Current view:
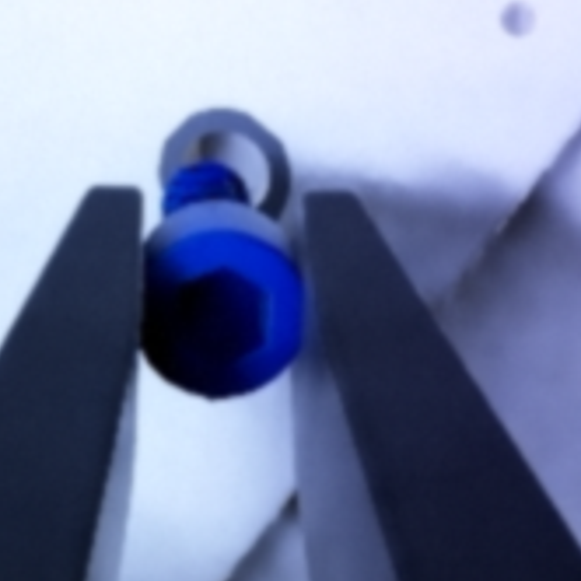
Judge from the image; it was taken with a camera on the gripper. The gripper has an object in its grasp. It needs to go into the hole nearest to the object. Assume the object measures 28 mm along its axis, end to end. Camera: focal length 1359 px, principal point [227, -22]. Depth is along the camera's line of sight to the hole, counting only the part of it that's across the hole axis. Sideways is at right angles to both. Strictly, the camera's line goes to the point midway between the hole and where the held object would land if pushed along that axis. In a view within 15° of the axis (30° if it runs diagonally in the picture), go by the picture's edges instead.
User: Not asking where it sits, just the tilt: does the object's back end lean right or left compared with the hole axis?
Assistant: right
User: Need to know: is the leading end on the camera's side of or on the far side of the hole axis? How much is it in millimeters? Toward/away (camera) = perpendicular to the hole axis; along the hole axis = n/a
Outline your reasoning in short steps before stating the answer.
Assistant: Leading end at [205, 203], hole at [224, 175]
Gap along the axis ≈ 8.0 mm
Pushed straight in, it lands at [221, 177]
Its miss has a component of 3.9 px away from the camera
Scale that way ≈ 9.78 px/mm
Offset = 3.9 / 9.78 = 0.4 mm
=> 0.4 mm to the far side
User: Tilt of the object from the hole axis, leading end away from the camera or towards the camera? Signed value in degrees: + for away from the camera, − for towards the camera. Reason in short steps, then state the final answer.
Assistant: Leading end at [205, 203]
20 mm back along its center line: [215, 277]
If it were straight, that would be at [156, 282]
The difference has a component of 33.1 px towards the camera
At about 12.13 px/mm, that's 33.1 / 12.13 = 2.7 mm
Its back end leans asin(2.7 / 20) = 8° that way, so its leading end points away from the camera
=> +8
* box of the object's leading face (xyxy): [161, 159, 249, 245]
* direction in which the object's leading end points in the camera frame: [-0.05, -0.12, 0.99]
